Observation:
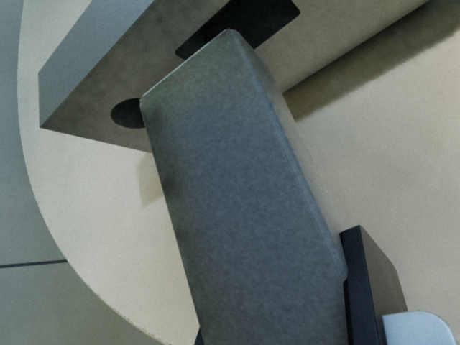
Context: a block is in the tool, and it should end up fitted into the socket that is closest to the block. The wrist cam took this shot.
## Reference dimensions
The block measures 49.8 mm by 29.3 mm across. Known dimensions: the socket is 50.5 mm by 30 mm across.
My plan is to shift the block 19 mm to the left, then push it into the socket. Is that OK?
No. That move goes the wrong way. Tilt the block's rear end 5.2 deg to the left, pivoting on its leading end. Roll it 7.5 deg anticlockwise, as seen from its rear end. Move the block 19 mm to the right. Then push it straight in.

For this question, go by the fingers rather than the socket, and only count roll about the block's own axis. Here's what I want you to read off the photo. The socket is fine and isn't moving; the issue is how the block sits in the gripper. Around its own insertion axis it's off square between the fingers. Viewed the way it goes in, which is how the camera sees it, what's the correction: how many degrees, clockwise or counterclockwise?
8.0 degrees counterclockwise

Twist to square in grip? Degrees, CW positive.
-8.0°

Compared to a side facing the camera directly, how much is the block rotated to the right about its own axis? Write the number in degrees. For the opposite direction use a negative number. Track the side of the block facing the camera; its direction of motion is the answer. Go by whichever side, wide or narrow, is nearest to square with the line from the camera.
-23.3
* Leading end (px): (202, 77)
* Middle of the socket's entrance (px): (236, 33)
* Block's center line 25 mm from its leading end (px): (220, 126)
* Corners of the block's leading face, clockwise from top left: (139, 94), (228, 23), (262, 61), (183, 116)
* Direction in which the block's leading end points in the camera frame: [-0.32, -0.88, 0.35]
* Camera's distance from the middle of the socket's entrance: 14.8 cm
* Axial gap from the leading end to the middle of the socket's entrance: 17 mm
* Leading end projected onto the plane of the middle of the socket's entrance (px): (194, 46)
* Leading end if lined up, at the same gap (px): (246, 63)
